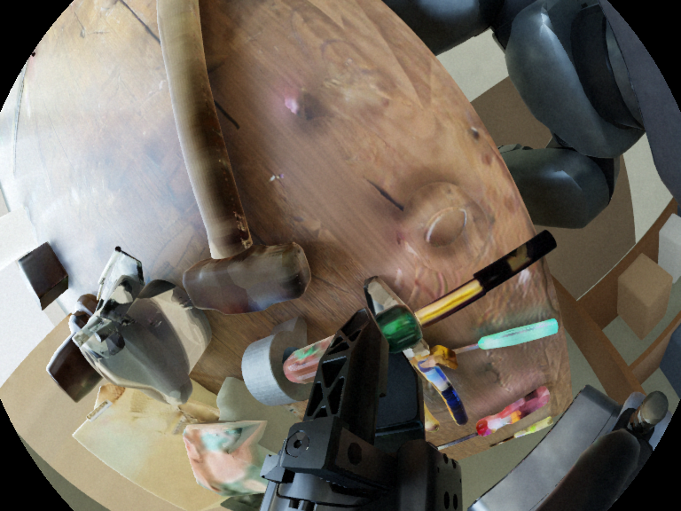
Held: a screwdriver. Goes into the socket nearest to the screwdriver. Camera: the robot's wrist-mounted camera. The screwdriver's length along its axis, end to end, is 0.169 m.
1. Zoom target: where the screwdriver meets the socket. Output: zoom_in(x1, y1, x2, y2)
zoom_in(240, 330, 340, 430)
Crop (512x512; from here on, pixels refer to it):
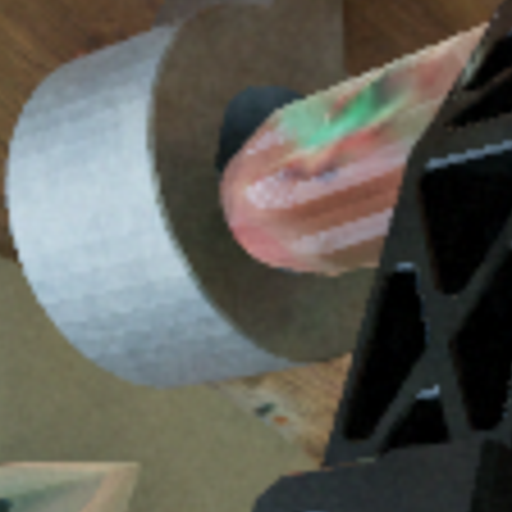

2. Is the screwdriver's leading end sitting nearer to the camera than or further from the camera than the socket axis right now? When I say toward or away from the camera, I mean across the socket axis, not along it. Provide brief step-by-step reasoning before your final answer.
Leading end at (261, 210), socket at (289, 178)
Gap along the axis ≈ 4.2 mm
Pushed straight in, it lands at (236, 217)
Its miss has a component of 62.4 px nearer to the camera
Scale that way ≈ 4.85 px/mm
Offset = 62.4 / 4.85 = 12.9 mm
Final answer: nearer

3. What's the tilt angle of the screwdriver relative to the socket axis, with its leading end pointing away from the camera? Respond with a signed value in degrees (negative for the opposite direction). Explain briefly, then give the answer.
Leading end at (261, 210)
20 mm back along its center line: (390, 163)
If it were straight, that would be at (390, 173)
The difference has a component of 3.7 px further from the camera
At about 4.78 px/mm, that's 3.7 / 4.78 = 0.8 mm
Its back end leans asin(0.8 / 20) = 2° that way, so its leading end points nearer to the camera
Final answer: -2

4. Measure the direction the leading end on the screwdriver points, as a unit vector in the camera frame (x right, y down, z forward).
[-0.83, 0.48, 0.27]
